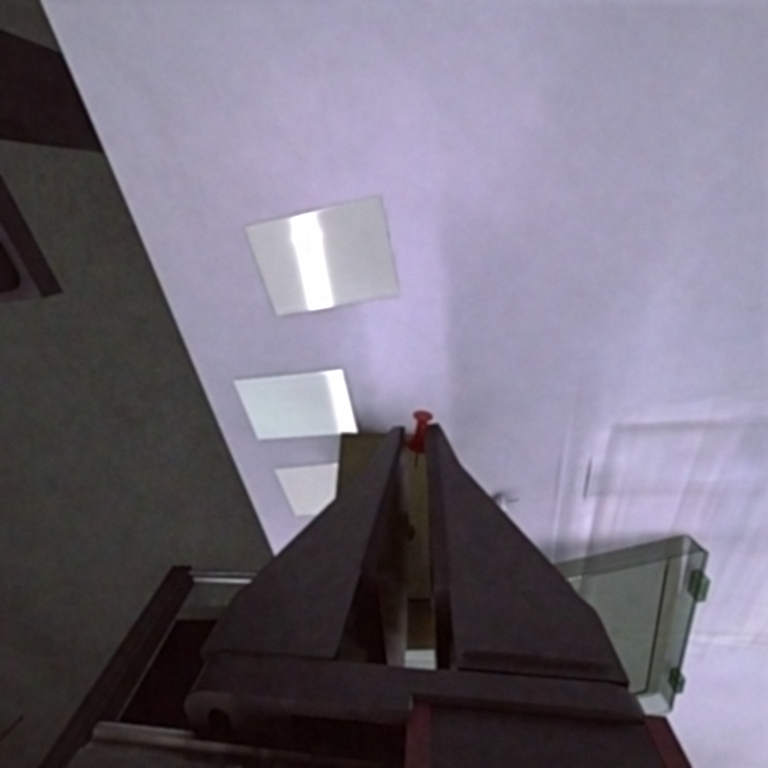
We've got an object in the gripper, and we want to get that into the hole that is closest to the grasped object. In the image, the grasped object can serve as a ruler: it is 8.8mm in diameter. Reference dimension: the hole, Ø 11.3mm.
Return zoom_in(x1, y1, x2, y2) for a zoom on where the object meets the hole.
zoom_in(320, 360, 530, 570)
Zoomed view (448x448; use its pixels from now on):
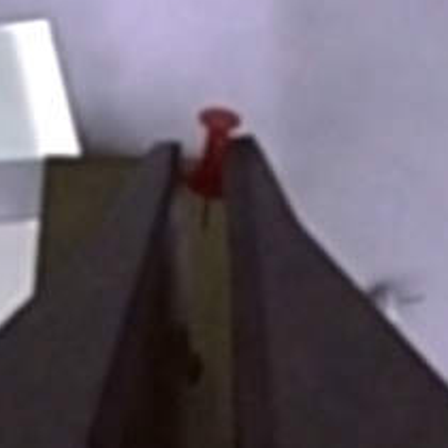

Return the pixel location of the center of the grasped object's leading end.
[203, 232]

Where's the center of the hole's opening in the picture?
[173, 363]

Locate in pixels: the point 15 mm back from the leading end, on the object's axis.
[214, 155]

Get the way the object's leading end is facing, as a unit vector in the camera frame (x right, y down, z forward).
[-0.08, 0.91, 0.40]

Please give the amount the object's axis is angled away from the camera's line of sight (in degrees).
54

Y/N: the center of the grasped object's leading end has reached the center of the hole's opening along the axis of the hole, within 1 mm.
no

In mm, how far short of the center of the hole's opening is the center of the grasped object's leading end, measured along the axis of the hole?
31.0 mm

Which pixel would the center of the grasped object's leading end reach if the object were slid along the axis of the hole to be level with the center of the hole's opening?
[185, 359]

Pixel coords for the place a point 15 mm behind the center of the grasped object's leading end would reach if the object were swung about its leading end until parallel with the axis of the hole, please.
[214, 160]

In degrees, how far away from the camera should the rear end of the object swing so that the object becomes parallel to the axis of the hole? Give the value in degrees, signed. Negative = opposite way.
-5

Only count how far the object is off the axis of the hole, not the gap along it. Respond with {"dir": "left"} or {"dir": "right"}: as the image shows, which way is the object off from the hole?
{"dir": "right"}

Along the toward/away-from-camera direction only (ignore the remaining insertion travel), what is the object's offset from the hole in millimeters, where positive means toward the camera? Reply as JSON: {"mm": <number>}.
{"mm": -1.6}
